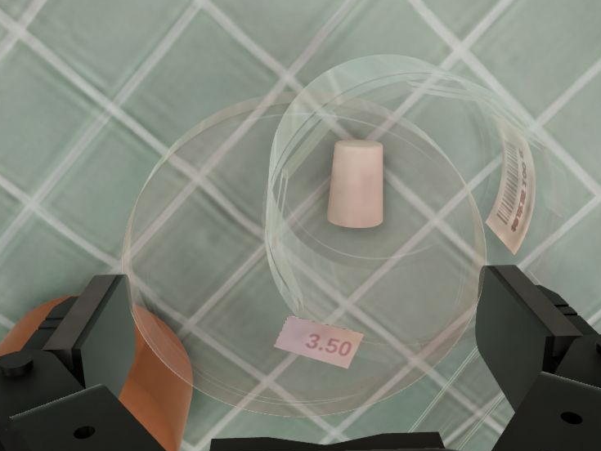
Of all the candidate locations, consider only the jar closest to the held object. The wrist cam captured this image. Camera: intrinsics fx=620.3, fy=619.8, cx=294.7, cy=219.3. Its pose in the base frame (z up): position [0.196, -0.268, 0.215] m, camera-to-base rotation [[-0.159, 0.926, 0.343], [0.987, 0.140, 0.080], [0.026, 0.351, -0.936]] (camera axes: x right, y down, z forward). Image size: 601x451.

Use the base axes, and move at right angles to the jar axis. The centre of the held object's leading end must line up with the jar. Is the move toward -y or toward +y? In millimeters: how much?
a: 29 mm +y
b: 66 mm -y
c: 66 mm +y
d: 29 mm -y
a
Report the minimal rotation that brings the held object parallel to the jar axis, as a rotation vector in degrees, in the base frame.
[1, -6, 0]
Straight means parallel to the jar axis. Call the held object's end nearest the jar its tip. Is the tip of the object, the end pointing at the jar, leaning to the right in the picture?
Yes
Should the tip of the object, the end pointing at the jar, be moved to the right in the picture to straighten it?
No
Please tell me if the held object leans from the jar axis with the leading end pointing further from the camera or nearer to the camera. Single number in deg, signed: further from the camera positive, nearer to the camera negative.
-6
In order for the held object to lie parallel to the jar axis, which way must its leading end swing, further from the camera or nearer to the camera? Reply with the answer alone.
Further
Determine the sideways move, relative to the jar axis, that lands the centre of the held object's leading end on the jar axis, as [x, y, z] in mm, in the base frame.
[-6.9, 29.0, 0.0]
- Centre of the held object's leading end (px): [303, 259]
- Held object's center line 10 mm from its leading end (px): [305, 281]
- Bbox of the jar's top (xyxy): [272, 87, 562, 358]
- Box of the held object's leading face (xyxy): [130, 90, 474, 390]
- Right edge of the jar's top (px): [562, 187]
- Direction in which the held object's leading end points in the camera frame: [-0.03, -0.45, 0.89]
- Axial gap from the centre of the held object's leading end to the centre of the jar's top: 11 mm
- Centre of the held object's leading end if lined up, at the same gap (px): [426, 249]
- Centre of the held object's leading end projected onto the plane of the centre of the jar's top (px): [302, 242]
